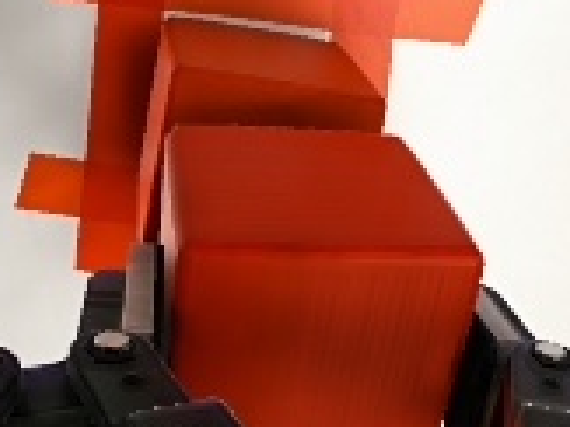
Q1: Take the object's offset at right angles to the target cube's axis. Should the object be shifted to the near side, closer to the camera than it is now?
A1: Yes
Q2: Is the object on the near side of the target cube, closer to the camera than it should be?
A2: No
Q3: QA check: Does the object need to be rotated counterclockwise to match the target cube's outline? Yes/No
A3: No
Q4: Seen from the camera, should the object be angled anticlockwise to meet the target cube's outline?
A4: No
